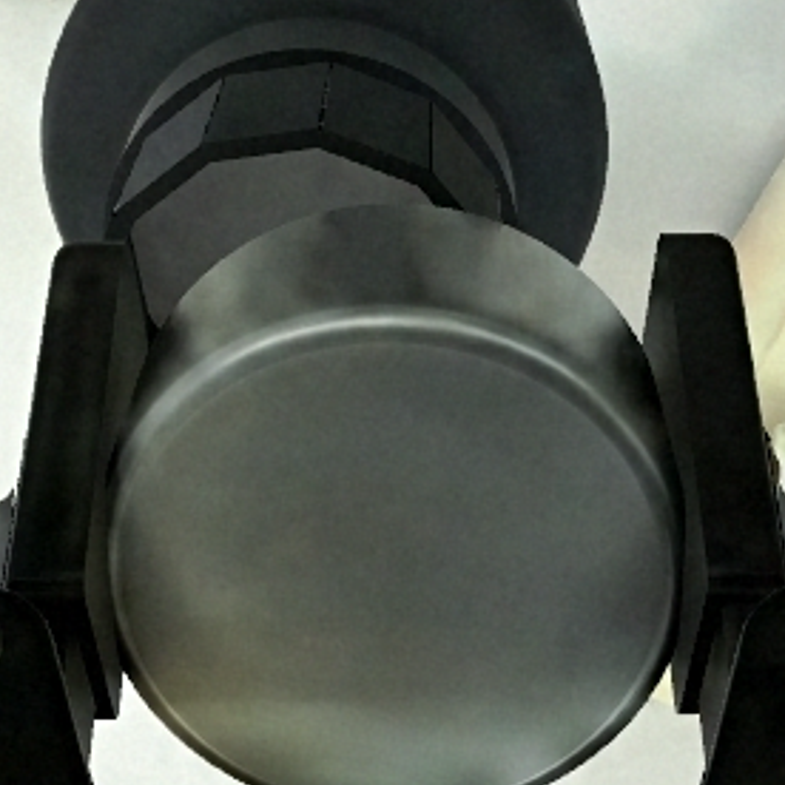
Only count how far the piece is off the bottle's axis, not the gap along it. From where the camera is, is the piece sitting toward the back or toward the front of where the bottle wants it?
back

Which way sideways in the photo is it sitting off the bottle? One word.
right
